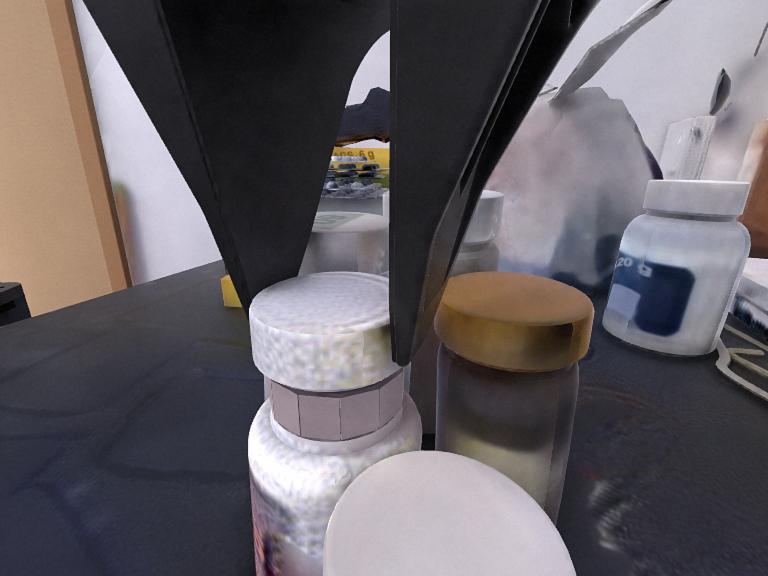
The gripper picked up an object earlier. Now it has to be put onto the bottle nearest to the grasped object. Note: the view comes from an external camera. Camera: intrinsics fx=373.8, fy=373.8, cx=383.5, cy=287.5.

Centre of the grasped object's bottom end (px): (334,349)
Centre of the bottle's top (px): (337,357)
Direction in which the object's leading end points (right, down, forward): [-0.01, 0.94, 0.34]
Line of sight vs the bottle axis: 61°
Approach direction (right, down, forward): [-0.02, 0.95, 0.32]
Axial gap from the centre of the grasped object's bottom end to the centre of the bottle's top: 1.0 mm
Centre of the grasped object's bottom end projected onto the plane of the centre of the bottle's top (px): (335,353)
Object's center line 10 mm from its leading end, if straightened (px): (333,309)
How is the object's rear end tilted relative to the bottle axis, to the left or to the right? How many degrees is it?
1° left
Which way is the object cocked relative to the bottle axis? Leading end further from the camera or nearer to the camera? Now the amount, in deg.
1° further
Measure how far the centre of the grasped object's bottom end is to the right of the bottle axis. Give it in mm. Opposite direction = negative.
-0.4
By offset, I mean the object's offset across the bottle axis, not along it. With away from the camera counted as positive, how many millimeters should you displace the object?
-1.9 mm
